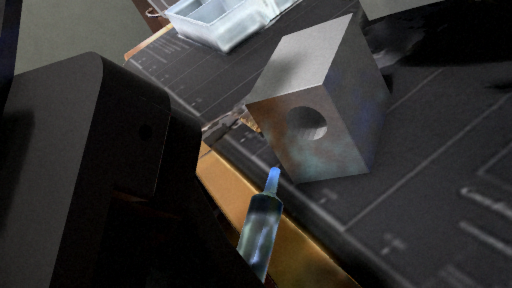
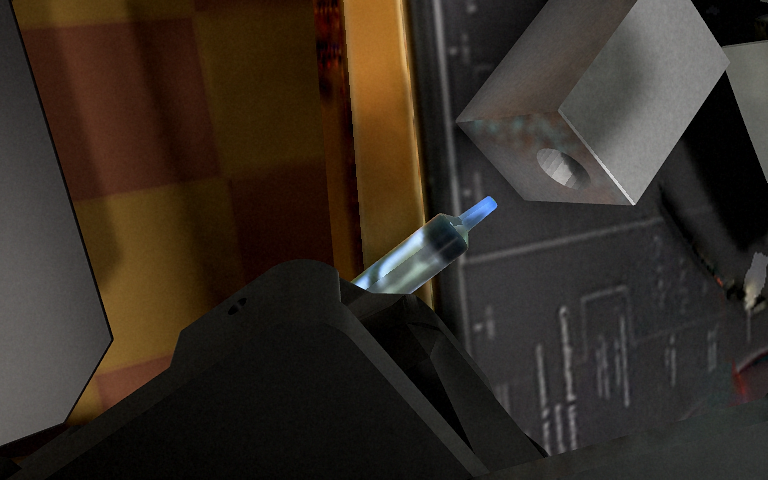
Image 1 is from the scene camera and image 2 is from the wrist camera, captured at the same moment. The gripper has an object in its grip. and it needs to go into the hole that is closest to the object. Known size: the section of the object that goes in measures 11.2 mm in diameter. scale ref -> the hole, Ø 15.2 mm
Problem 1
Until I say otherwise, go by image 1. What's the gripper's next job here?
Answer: Swing the object's tail end 8° to the left and 19° nearer to the camera, pivoting on its leading end. Shift the object 3.2 mm to the right and 8.9 mm nearer to the camera. Then push it straight in.
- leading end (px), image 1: [276, 168]
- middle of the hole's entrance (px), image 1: [306, 123]
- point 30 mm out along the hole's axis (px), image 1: [280, 182]
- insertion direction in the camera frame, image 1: [0.33, -0.65, 0.68]
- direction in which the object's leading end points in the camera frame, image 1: [0.26, -0.88, 0.41]
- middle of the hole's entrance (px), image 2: [563, 169]
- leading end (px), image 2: [493, 200]
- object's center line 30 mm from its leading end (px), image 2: [396, 275]
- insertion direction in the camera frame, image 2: [0.59, -0.77, 0.25]
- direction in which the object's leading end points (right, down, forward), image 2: [0.79, -0.61, -0.01]
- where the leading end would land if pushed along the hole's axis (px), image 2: [533, 146]
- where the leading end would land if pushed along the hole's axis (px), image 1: [291, 136]
